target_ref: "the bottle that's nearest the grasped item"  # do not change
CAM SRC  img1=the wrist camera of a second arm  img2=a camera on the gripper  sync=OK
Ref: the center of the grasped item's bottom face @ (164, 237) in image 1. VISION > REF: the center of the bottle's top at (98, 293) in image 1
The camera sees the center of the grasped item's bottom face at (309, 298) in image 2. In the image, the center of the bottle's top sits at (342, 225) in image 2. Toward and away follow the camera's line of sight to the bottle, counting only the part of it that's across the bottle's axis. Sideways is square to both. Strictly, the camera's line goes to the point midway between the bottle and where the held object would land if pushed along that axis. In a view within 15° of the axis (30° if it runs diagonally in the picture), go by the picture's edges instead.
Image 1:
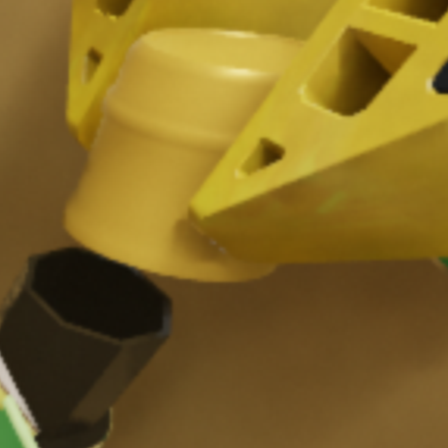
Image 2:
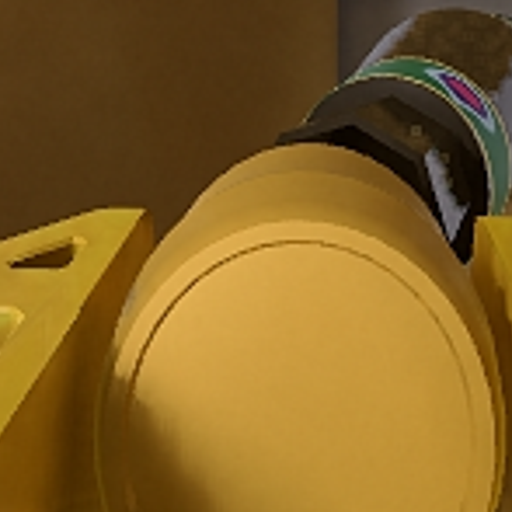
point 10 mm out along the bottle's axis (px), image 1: (124, 255)
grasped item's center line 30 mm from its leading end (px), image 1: (236, 73)
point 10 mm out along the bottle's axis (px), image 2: (322, 243)
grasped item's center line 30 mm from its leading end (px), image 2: (300, 412)
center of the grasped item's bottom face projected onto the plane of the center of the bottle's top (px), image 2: (340, 265)
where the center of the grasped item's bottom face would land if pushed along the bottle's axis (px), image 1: (123, 294)
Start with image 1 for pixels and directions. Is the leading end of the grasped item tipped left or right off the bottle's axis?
right
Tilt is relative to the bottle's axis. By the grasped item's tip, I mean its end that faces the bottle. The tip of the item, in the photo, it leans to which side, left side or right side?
right
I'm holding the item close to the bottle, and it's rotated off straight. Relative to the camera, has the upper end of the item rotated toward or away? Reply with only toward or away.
away
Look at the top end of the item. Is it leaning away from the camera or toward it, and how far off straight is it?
Away from the camera, 10 degrees
